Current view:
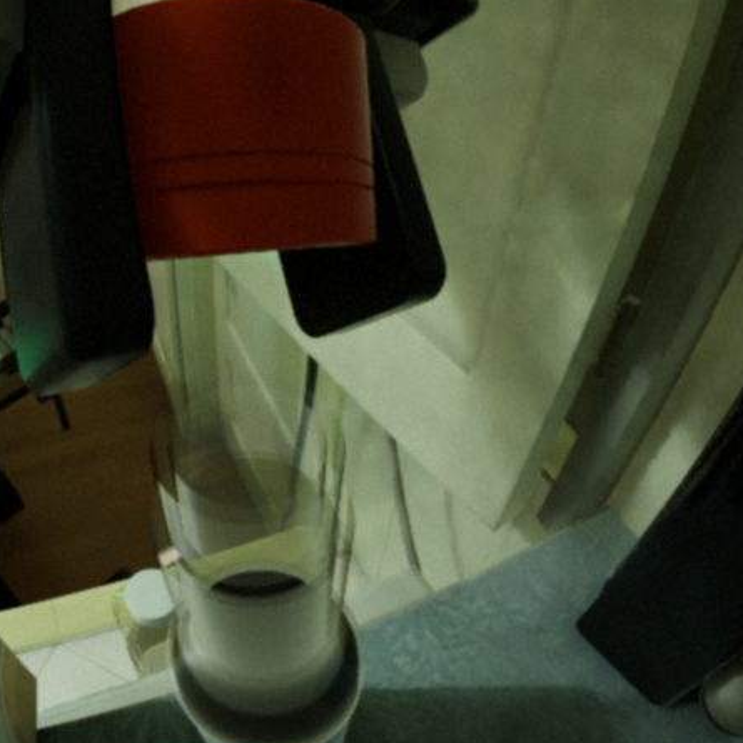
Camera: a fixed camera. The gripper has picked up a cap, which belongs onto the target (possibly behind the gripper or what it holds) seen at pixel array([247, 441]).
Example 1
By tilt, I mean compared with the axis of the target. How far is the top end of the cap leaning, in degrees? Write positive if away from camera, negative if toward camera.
+32°
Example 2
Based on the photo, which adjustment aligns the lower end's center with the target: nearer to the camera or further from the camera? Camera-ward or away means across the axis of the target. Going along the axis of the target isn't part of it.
Nearer
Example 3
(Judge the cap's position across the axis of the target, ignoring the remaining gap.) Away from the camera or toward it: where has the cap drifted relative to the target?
Away from it
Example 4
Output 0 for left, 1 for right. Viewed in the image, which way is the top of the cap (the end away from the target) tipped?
0
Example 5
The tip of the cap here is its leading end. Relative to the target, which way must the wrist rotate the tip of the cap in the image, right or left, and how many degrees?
Left, 4 degrees
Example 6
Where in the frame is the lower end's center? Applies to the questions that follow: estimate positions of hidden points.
(226, 254)
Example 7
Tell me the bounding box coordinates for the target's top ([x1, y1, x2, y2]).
[149, 373, 346, 524]
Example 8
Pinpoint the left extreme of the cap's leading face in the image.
(81, 268)
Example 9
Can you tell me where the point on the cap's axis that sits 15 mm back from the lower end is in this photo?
(220, 113)
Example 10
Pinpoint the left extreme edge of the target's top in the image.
(148, 444)
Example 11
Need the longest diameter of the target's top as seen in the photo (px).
197 px
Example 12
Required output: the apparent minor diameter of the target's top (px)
150 px
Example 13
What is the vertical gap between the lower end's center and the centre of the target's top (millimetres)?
26.7 mm
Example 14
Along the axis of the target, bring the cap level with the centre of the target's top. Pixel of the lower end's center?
(233, 428)
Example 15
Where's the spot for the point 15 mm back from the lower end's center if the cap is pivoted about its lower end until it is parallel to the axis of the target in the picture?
(229, 117)
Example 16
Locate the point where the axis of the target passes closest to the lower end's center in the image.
(243, 266)
